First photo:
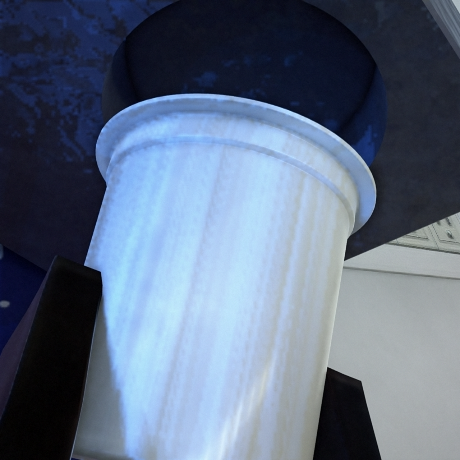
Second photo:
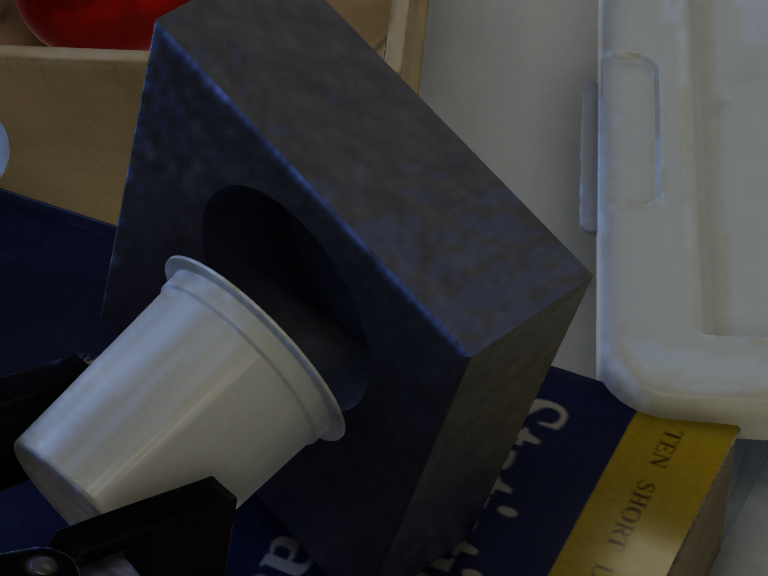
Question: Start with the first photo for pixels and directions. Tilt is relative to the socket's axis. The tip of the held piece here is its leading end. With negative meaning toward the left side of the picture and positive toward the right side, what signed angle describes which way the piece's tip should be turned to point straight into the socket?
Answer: -5°
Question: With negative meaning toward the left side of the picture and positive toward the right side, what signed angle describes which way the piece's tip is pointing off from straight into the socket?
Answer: +5°
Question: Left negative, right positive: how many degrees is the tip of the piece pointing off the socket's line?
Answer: 5°
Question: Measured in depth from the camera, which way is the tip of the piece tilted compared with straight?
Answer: Toward the camera
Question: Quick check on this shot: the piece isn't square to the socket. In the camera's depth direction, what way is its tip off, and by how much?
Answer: Toward the camera, 15°
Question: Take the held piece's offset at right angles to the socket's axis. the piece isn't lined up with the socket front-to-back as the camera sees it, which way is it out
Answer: back, away from the camera
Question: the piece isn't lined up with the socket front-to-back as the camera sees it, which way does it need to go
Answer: forward, toward the camera
